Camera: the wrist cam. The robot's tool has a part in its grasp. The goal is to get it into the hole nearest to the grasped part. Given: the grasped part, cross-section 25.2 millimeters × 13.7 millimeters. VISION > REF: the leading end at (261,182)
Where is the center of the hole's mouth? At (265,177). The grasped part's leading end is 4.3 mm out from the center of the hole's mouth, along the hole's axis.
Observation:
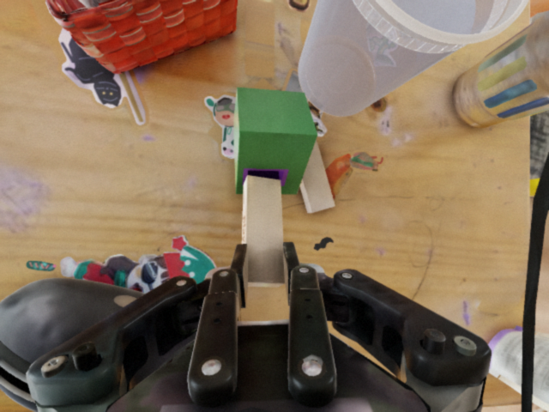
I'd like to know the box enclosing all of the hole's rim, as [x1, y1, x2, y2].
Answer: [246, 170, 284, 184]
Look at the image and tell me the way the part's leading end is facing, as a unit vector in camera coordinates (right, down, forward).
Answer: [-0.03, -0.90, 0.44]
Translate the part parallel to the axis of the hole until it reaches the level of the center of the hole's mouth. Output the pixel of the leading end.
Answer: (261,177)
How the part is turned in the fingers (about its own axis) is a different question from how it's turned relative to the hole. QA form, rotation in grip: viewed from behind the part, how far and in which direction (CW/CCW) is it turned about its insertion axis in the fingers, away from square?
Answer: 17.0° CW
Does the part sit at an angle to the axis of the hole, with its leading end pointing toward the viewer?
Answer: Yes
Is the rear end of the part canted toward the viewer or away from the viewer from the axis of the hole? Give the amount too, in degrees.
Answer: 8.7° away
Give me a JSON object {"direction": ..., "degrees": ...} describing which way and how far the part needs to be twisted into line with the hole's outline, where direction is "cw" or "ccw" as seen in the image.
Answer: {"direction": "ccw", "degrees": 8.3}
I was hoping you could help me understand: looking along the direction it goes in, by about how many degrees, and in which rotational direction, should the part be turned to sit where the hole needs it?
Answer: 8.3° counterclockwise
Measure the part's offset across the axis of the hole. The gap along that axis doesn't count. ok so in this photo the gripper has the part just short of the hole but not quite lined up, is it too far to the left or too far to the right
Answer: too far to the left
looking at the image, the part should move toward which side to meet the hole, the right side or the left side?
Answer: the right side
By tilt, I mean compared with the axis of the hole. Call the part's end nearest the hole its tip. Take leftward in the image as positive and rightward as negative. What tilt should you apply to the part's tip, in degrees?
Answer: 5.2°
